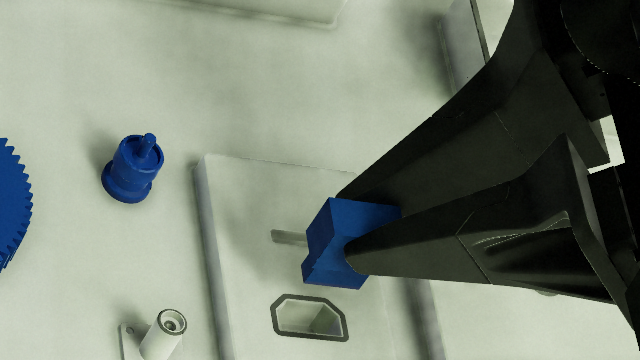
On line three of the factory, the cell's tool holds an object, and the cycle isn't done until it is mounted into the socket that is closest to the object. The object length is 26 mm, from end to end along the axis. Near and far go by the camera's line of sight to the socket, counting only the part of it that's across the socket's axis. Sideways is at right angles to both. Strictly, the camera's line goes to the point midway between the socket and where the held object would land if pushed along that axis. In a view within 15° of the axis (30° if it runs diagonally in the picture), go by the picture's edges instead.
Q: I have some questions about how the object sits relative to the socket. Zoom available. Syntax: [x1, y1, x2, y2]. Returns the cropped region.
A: [240, 190, 410, 360]
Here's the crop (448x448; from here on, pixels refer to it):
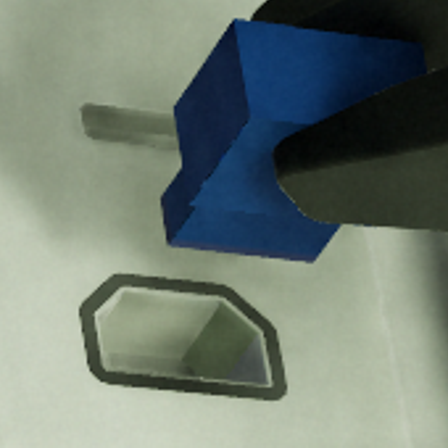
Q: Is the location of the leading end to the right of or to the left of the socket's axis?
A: Left
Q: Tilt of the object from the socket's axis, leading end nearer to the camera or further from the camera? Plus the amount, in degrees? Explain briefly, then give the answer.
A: If it were straight, the object would be seen about 43° from end-on
It's seen about 42° from end-on
Its tail end leans 43 - 42 = 1° nearer to the camera, so its leading end points further from the camera
Answer: Further, 1°
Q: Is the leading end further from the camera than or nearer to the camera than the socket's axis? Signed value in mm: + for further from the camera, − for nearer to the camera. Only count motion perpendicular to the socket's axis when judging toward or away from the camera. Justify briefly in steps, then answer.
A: Leading end at (235, 222), socket at (181, 335)
Gap along the axis ≈ 17.7 mm
Pushed straight in, it lands at (170, 316)
Its miss has a component of 9.1 px further from the camera
Scale that way ≈ 7.06 px/mm
Offset = 9.1 / 7.06 = 1.3 mm
Answer: +1.3
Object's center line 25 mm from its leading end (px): (332, 86)
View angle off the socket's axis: 42°
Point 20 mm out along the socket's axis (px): (255, 229)
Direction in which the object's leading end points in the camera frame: [-0.39, 0.58, 0.72]
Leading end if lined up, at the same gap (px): (247, 241)
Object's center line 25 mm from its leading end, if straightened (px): (332, 83)
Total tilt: 1°
